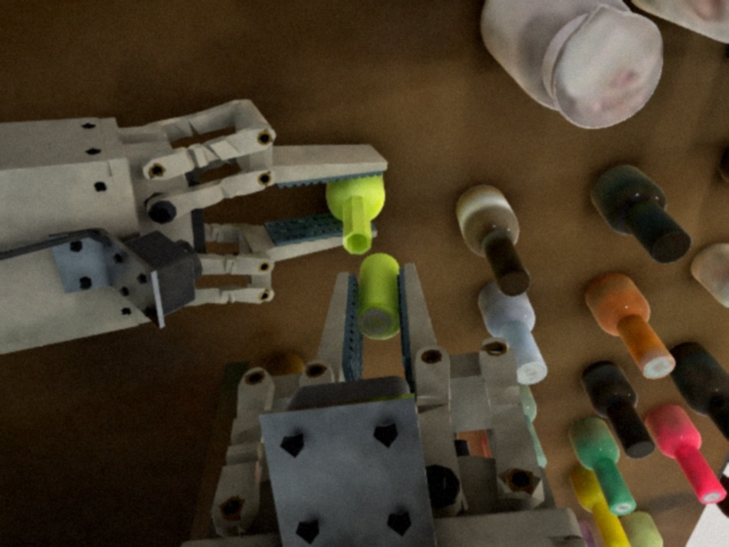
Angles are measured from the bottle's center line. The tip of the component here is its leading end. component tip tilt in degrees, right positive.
3
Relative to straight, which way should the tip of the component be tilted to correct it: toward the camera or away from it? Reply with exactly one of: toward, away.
toward
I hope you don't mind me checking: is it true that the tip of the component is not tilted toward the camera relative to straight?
Yes
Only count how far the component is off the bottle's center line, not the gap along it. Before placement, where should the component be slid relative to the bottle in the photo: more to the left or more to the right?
It should be slid more to the left.
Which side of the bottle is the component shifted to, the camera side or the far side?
The far side, 5.2 mm.
